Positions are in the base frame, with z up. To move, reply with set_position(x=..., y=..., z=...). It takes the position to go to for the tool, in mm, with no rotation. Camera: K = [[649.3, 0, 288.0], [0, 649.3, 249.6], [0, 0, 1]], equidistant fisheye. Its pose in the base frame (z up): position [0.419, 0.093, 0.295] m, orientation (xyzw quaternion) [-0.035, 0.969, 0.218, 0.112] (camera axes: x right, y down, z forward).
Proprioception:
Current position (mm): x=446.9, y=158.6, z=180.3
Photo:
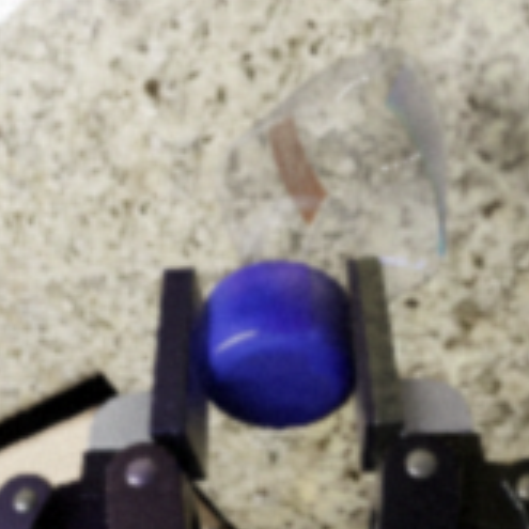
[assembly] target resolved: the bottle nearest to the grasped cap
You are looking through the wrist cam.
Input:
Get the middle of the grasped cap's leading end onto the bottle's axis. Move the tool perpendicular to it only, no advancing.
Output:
set_position(x=447.0, y=159.0, z=180.3)
